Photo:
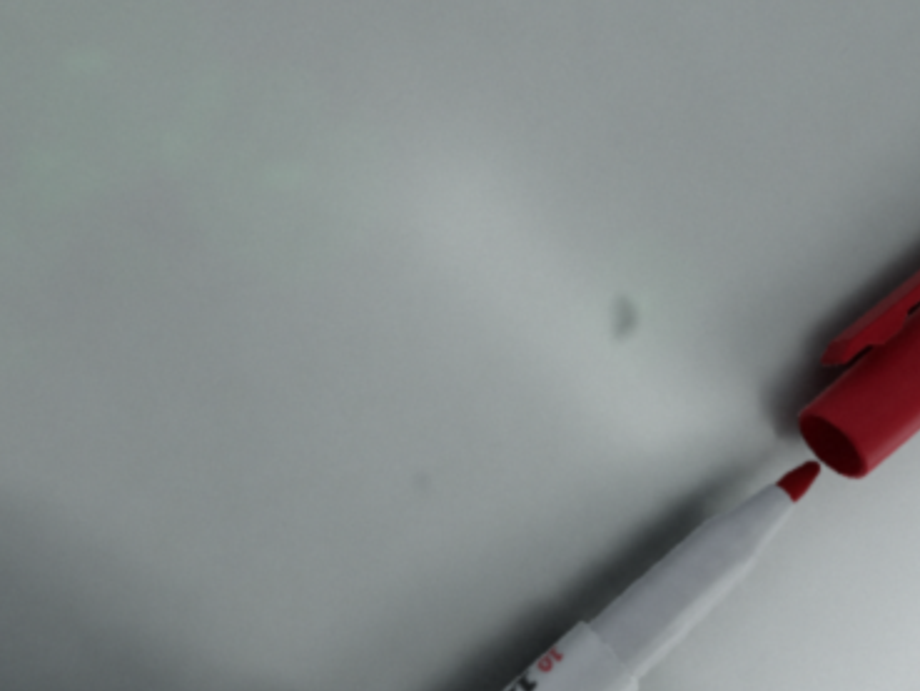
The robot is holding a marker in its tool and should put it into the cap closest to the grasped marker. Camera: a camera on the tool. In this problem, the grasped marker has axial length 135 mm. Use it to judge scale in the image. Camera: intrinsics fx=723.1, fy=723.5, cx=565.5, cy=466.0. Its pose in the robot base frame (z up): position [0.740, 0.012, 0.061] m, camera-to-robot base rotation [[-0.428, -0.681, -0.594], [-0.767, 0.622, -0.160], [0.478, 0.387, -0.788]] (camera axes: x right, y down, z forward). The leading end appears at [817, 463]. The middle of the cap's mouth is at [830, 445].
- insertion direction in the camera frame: [0.77, -0.62, 0.15]
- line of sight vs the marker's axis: 64°
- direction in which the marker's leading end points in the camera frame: [0.75, -0.63, 0.19]
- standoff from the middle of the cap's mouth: 2 mm
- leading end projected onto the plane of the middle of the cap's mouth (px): [826, 455]
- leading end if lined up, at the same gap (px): [821, 453]
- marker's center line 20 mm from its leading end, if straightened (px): [699, 565]

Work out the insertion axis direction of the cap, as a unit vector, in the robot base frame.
[0.00, -1.00, 0.01]

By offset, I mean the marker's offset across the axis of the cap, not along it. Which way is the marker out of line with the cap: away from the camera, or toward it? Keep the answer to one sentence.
It is out of line away from the camera.

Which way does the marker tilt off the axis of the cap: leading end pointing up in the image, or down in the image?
up

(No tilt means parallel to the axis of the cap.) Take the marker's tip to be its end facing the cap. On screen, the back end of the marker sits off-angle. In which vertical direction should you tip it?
Up

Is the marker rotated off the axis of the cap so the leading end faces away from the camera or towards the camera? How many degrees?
2° away

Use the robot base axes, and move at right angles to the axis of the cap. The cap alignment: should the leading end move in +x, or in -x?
+x
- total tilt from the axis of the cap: 3°
